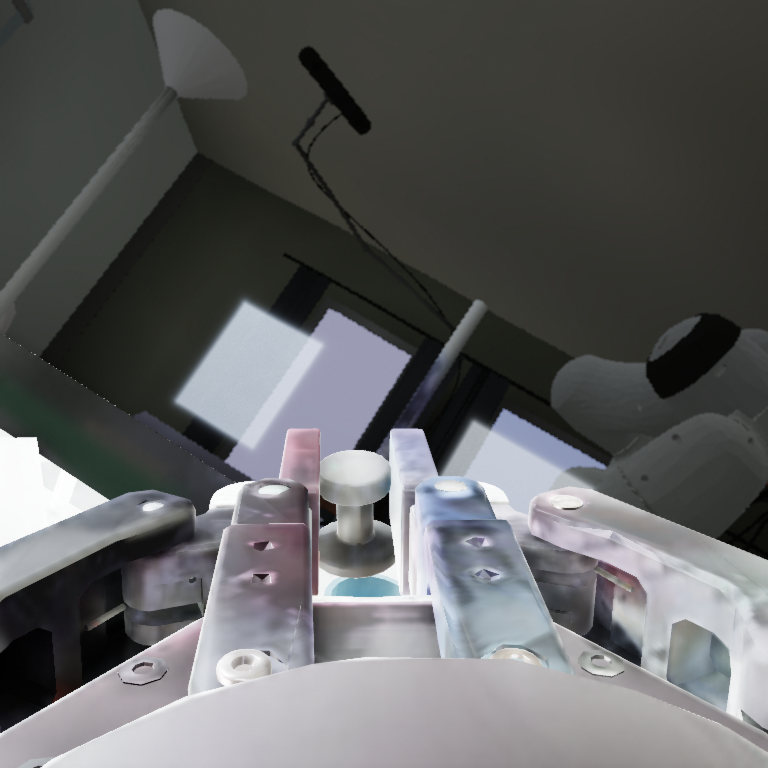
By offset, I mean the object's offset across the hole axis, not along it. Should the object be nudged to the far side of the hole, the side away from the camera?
Yes
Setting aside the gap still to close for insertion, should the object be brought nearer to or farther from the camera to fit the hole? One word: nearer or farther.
farther
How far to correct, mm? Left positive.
-6.4 mm
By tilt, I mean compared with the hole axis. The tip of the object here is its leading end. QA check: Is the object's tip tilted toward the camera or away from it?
The tip is tilted 2° away from the camera.
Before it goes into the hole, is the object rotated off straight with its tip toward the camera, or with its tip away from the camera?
It's rotated with its tip away from the camera.
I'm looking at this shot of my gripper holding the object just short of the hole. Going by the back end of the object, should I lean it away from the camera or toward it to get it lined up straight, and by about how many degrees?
Away from the camera, 2°
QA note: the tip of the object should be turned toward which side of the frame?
Left
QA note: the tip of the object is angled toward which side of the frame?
Right
